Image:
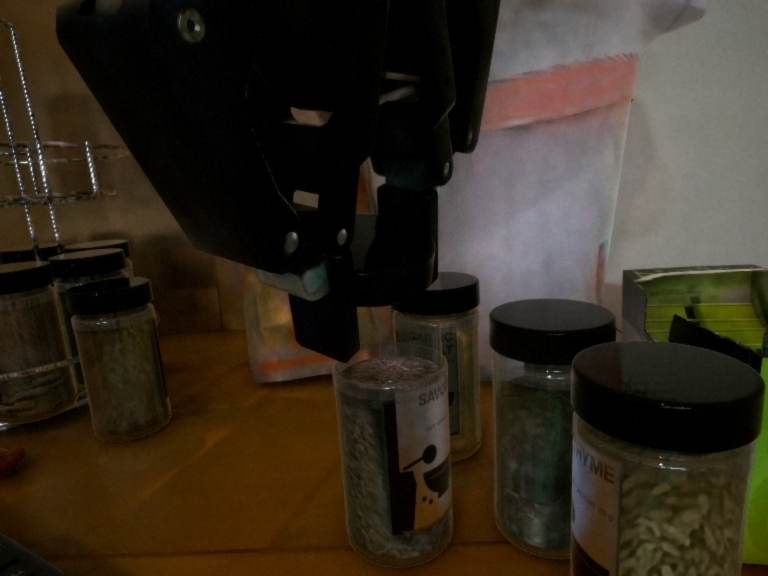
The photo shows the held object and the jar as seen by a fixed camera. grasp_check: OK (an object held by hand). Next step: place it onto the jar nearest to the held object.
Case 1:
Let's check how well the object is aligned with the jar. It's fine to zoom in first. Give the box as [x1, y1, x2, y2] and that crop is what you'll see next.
[200, 130, 530, 460]
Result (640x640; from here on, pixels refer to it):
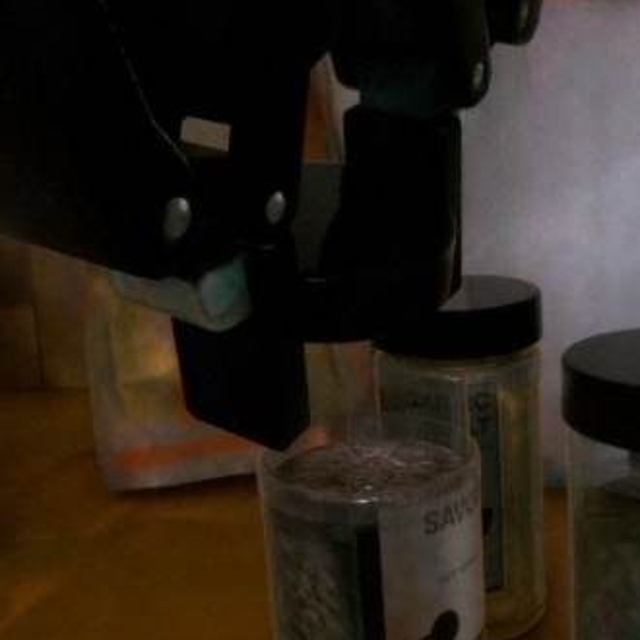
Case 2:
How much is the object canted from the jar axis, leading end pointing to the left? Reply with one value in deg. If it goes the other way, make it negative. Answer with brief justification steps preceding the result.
Leading end at [321, 274]
10 mm back along its center line: [323, 222]
If it were straight, that would be at [317, 217]
The difference has a component of 5.7 px to the right
At about 5.83 px/mm, that's 5.7 / 5.83 = 1.0 mm
Its rear end leans asin(1.0 / 10) = 6° that way, so its leading end points to the left
So: 6
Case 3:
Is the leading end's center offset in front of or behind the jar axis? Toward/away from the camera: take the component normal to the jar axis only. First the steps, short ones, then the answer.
Leading end at [321, 274], jar at [367, 448]
Gap along the axis ≈ 37.7 mm
Pushed straight on, it lands at [336, 475]
Its miss has a component of 25.2 px toward the viewer
Scale that way ≈ 1.97 px/mm
Offset = 25.2 / 1.97 = 12.8 mm
So: In front
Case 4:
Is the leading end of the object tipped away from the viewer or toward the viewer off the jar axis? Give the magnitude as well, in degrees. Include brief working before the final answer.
If it were straight, the object would be seen about 79° from end-on
It's seen about 61° from end-on
Its rear end leans 79 - 61 = 18° toward the viewer, so its leading end points away from the viewer
So: 18° away
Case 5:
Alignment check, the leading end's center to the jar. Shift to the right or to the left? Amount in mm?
6.3 mm right
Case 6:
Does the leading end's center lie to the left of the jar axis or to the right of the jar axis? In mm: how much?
6.3 mm left
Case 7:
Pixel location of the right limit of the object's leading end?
[449, 276]
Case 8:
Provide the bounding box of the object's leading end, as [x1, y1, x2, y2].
[191, 217, 450, 345]
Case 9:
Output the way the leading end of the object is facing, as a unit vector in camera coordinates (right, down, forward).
[-0.05, 0.85, 0.52]
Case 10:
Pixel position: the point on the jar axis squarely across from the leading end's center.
[355, 258]
